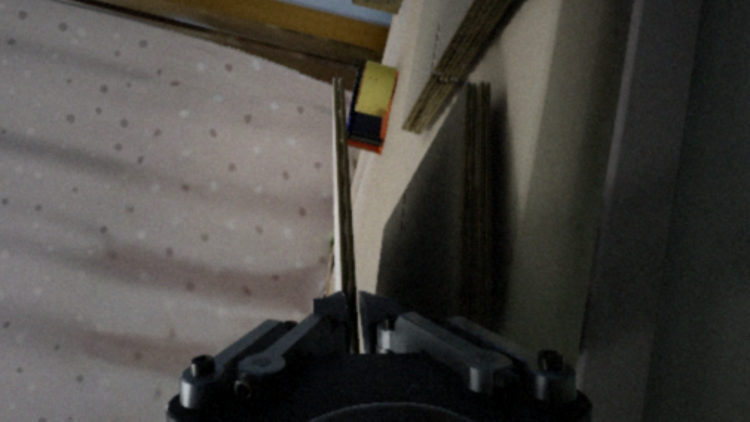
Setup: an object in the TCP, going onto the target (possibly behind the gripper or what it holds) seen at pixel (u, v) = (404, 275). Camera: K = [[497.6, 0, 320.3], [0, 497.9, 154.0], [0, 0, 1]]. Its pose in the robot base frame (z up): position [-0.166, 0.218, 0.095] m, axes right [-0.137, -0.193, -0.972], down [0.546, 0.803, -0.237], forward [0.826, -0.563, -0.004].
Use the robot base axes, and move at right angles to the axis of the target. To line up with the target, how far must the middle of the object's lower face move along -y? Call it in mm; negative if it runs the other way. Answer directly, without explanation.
20.0
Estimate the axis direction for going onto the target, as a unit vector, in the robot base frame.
[0.00, 0.00, -1.00]
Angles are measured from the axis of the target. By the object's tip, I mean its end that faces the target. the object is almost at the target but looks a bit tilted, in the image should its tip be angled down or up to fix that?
its tip should be angled down.
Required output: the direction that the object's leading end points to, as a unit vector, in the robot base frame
[-0.16, -0.21, -0.97]
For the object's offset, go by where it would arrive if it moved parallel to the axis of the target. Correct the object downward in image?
No
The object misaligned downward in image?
Yes
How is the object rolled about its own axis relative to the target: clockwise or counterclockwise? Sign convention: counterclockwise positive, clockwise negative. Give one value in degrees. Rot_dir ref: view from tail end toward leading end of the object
2.5
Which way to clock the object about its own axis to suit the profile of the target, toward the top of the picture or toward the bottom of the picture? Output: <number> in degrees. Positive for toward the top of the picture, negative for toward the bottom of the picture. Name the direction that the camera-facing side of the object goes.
-2.5
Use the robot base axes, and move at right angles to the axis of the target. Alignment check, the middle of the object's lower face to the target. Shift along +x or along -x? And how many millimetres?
Can't tell exactly from this view: somewhere between 2.0 mm -x and 8.0 mm +x. A closer look or another angle would help.
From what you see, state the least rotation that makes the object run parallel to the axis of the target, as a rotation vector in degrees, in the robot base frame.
[12, -9, 0]
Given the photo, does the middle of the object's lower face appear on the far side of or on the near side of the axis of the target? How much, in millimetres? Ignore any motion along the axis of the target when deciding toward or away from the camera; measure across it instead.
Unclear from this view: somewhere between 24.0 mm to the near side and 5.0 mm to the near side. I'd look again from closer, or from another side.
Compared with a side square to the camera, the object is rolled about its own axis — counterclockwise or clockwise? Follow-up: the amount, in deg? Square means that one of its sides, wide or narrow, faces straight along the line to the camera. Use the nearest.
21.6 deg counterclockwise
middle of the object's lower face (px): (347, 289)
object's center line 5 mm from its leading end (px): (340, 289)
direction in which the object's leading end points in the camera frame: [1.00, -0.02, -0.01]
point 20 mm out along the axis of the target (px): (376, 268)
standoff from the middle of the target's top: 37.1 mm
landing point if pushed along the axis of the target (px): (402, 302)
